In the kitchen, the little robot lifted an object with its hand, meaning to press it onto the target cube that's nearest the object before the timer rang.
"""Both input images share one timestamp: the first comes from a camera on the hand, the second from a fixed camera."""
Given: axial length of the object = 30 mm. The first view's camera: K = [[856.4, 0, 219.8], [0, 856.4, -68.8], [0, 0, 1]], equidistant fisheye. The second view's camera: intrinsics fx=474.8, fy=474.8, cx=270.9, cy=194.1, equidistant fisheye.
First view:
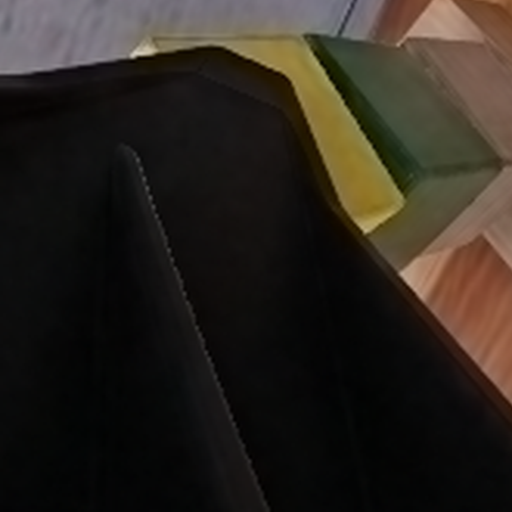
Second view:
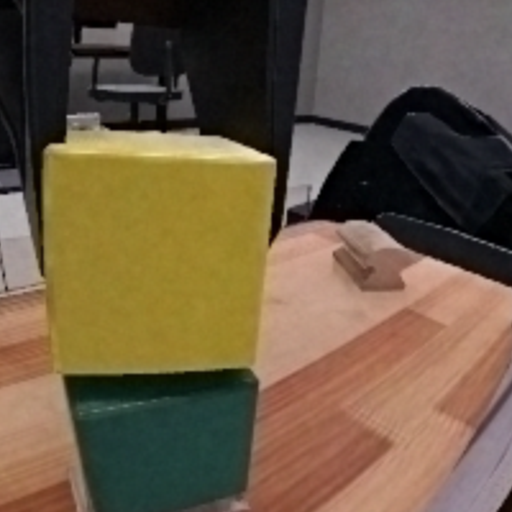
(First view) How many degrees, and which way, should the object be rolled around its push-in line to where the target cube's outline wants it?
9° counterclockwise.
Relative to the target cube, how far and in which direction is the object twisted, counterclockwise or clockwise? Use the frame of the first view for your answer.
It's twisted 9° clockwise.
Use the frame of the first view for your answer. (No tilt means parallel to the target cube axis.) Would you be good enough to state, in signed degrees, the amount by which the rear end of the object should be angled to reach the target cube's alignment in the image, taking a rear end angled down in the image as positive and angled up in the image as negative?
-5°
